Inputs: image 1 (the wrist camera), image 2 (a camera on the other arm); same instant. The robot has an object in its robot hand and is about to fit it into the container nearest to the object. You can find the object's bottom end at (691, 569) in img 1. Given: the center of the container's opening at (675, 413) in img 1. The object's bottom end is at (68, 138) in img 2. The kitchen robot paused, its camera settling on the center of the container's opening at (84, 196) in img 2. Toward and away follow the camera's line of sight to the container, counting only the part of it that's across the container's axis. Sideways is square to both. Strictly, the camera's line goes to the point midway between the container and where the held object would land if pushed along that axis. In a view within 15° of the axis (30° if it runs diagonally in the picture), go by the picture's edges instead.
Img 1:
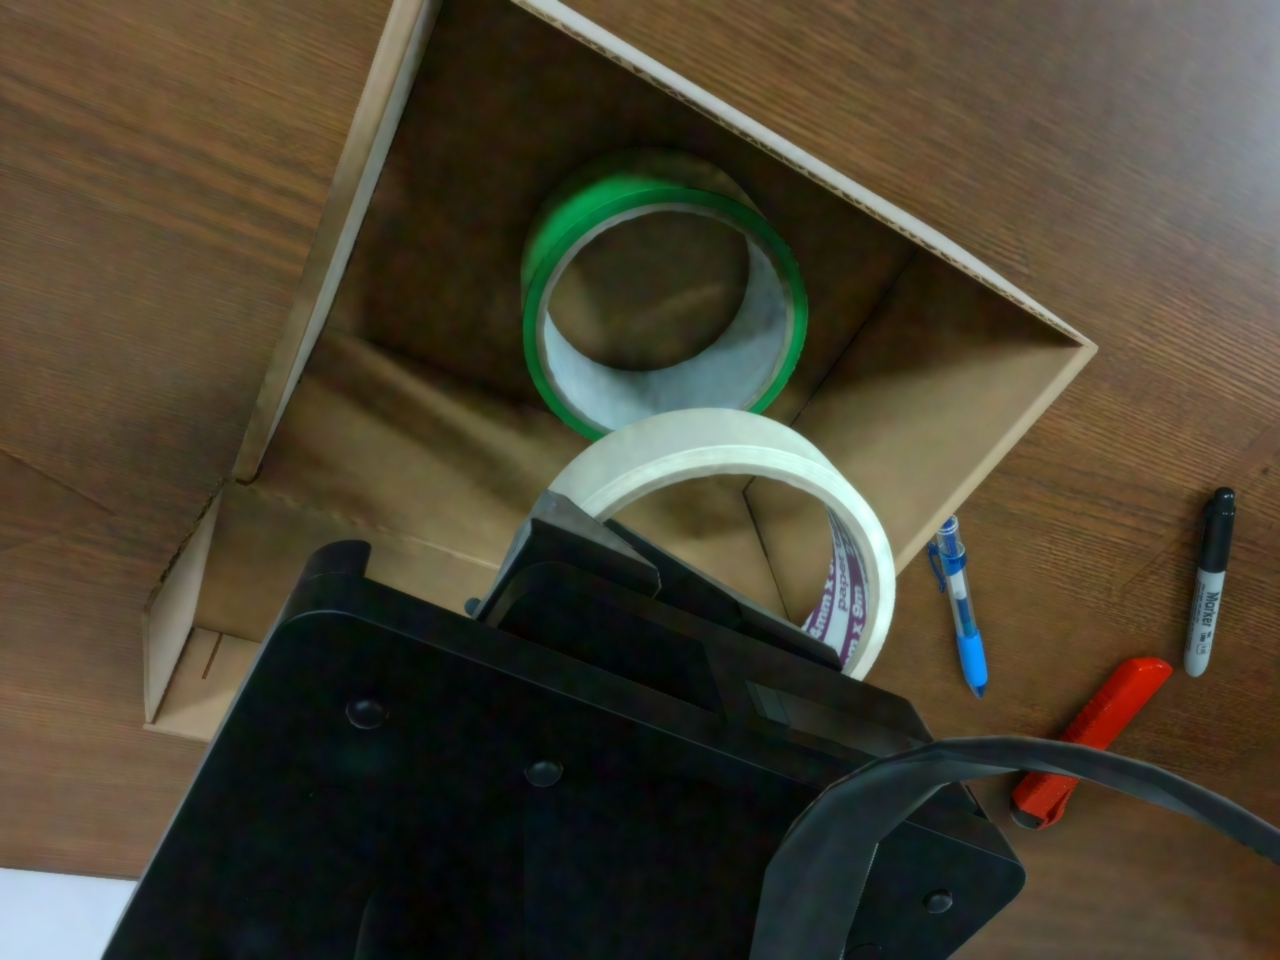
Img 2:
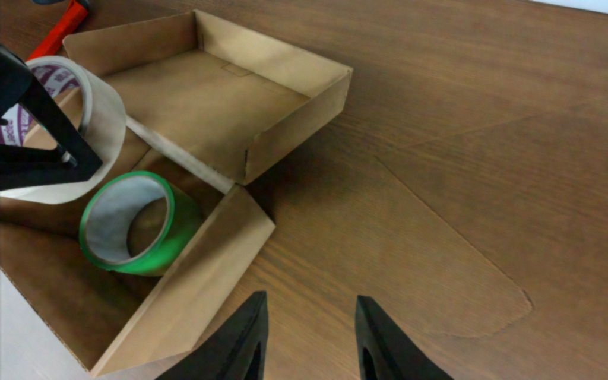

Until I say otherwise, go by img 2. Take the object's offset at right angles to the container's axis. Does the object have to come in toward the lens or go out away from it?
in
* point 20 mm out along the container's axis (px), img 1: (688, 454)
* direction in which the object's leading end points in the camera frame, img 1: [-0.15, -0.42, 0.90]
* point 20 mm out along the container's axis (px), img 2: (57, 185)
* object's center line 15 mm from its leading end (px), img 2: (44, 129)
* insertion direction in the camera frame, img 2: [0.16, 0.38, 0.91]
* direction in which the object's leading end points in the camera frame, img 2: [0.20, 0.22, 0.96]
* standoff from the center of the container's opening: 25.1 mm
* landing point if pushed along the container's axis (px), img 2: (98, 156)
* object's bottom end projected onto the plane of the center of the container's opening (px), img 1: (675, 512)
